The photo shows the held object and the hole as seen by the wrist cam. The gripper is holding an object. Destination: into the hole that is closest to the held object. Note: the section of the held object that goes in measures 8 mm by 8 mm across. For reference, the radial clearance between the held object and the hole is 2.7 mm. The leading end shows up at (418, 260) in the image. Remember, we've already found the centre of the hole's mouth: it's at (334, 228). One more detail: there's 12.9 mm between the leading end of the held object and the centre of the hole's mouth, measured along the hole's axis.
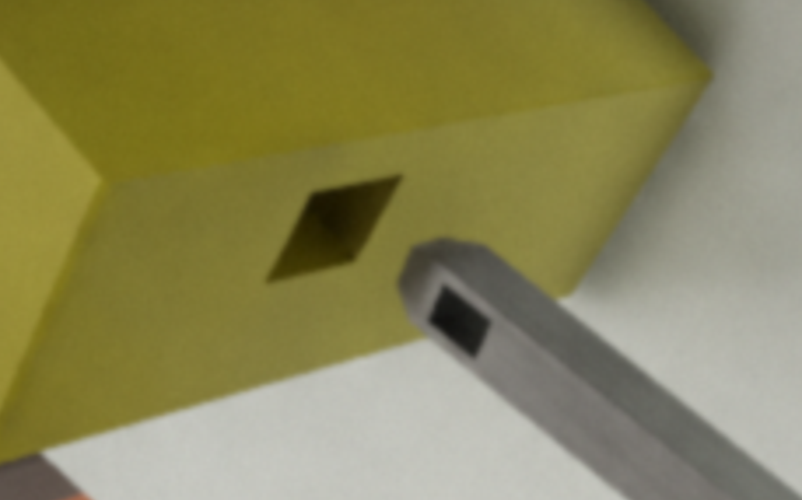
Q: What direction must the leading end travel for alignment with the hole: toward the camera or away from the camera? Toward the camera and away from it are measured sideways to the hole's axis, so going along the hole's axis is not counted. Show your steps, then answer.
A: Leading end at (418, 260), hole at (334, 228)
Gap along the axis ≈ 12.9 mm
Pushed straight in, it lands at (340, 172)
Its miss has a component of 38.9 px toward the camera
Scale that way ≈ 4.43 px/mm
Offset = 38.9 / 4.43 = 8.8 mm
=> Away
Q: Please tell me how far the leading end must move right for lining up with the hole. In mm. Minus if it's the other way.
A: -4.4
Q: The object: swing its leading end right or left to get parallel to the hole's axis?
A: Right
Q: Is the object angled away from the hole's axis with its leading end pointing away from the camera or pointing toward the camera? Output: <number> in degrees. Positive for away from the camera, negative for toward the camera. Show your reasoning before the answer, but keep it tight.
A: If it were straight, the object would be seen about 66° from end-on
It's seen about 63° from end-on
Its rear end leans 66 - 63 = 3° toward the camera, so its leading end points away from the camera
=> 3
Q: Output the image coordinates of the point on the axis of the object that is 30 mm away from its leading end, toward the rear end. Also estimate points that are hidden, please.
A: (636, 435)
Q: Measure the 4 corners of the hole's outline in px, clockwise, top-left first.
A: (312, 192), (404, 174), (355, 262), (264, 284)
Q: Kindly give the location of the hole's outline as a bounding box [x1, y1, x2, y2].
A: [264, 174, 404, 284]
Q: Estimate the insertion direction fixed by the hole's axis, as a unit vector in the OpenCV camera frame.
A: [-0.66, -0.73, 0.20]
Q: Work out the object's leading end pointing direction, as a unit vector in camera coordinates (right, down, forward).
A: [-0.76, -0.61, 0.24]
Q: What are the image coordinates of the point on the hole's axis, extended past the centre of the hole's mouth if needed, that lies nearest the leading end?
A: (409, 313)
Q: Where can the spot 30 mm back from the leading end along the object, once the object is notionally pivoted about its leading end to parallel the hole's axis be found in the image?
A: (607, 472)
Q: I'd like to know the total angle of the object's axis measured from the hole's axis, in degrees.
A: 9 degrees
